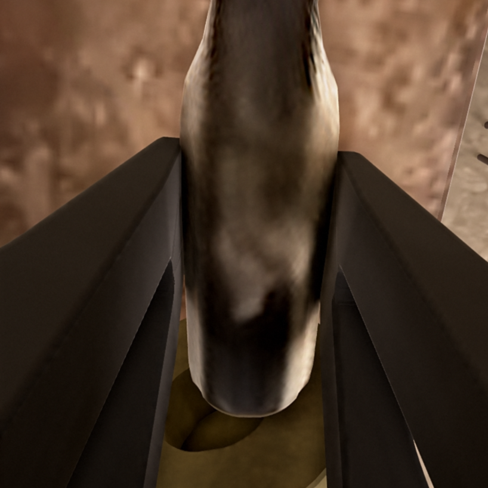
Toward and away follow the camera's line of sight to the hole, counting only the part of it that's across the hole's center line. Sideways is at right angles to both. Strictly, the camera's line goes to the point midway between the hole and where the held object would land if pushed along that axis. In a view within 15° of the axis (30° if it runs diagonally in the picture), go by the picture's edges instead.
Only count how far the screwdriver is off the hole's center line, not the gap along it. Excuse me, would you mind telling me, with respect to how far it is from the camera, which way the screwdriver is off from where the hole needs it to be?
Too near the camera
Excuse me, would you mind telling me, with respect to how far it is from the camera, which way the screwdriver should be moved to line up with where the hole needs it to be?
Farther from the camera
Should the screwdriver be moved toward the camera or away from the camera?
away from the camera
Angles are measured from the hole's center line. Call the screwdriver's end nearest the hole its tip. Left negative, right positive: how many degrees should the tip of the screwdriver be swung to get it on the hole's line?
14°
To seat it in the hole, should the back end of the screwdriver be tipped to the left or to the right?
left
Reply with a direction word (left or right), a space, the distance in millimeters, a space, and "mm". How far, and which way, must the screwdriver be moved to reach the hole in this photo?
left 5.9 mm
